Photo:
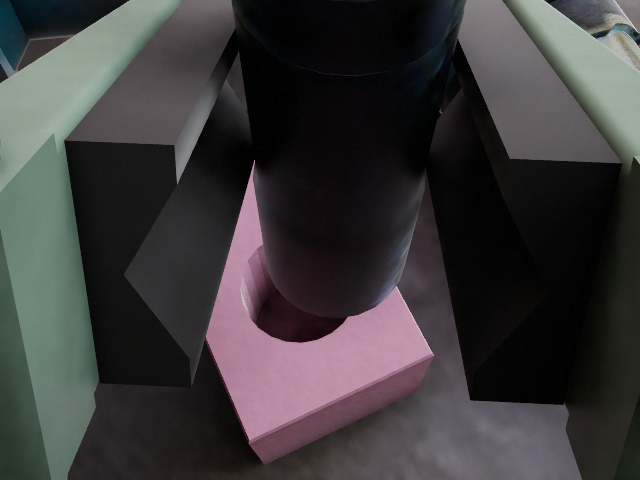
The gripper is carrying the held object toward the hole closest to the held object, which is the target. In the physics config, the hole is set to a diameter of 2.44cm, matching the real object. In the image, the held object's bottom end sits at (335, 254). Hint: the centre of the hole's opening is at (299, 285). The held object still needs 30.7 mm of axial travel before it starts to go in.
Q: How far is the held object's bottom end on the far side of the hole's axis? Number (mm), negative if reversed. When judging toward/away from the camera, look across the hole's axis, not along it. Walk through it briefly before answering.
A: Leading end at (335, 254), hole at (299, 285)
Gap along the axis ≈ 30.7 mm
Pushed straight in, it lands at (335, 309)
Its miss has a component of 26.3 px closer to the camera
Scale that way ≈ 4.59 px/mm
Offset = 26.3 / 4.59 = 5.7 mm
Final answer: -5.7
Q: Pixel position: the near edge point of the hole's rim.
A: (302, 342)
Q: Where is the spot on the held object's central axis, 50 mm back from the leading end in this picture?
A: (344, 74)
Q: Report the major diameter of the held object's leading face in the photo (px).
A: 139 px
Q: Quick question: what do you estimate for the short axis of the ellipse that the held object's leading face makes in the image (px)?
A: 127 px
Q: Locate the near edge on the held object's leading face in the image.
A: (341, 321)
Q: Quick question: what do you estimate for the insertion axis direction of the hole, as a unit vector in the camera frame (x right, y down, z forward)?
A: [0.02, 0.38, 0.92]
